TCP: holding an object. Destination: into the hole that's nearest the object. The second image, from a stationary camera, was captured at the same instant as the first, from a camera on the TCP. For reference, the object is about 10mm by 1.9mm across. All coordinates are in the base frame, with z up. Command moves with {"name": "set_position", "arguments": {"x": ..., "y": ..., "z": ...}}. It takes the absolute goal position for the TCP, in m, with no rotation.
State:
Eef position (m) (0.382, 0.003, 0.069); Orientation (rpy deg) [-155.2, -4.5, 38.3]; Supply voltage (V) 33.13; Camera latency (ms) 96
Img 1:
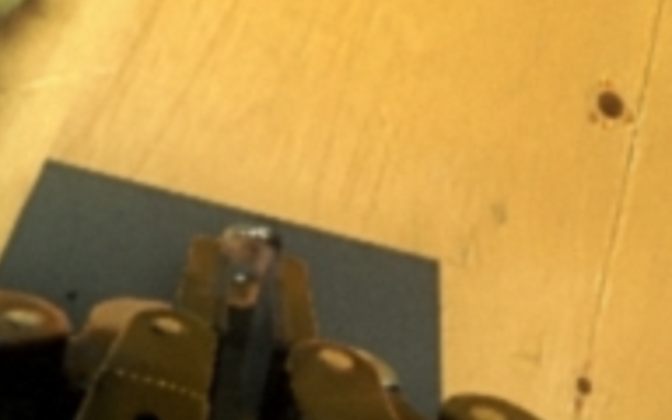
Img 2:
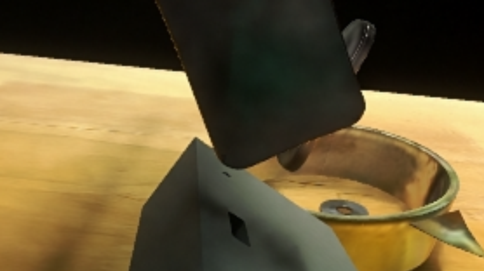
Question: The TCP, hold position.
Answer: {"name": "set_position", "arguments": {"x": 0.382, "y": 0.003, "z": 0.069}}
